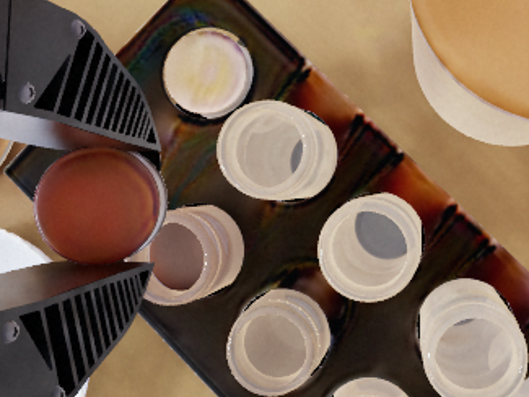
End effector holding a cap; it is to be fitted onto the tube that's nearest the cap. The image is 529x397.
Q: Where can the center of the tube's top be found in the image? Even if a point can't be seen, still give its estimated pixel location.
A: (166, 259)
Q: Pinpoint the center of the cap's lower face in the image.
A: (107, 203)
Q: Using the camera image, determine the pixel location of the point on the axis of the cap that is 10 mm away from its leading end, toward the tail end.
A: (100, 204)
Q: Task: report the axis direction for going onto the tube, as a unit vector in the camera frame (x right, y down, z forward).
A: [0.07, 0.07, 1.00]
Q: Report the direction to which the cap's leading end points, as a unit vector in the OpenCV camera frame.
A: [-0.20, 0.06, 0.98]
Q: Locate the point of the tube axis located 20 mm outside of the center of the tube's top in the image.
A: (137, 267)
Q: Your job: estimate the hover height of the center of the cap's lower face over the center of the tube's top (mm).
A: 15
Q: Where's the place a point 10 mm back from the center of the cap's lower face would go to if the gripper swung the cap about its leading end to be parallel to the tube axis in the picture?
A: (89, 204)
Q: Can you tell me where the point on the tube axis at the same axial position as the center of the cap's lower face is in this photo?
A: (145, 265)
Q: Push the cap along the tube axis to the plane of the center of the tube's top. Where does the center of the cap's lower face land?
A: (131, 201)
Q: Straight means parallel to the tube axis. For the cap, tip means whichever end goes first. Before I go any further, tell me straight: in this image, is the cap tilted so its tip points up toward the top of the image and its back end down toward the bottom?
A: Yes
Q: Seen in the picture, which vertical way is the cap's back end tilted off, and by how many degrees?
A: Down, 3°
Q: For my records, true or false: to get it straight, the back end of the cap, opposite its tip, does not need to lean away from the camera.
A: False
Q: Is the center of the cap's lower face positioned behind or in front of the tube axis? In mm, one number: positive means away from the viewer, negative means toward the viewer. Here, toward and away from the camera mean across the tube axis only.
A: +8
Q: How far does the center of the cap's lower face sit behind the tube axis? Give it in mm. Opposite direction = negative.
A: +8
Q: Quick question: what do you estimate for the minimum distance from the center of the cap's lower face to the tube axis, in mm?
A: 20
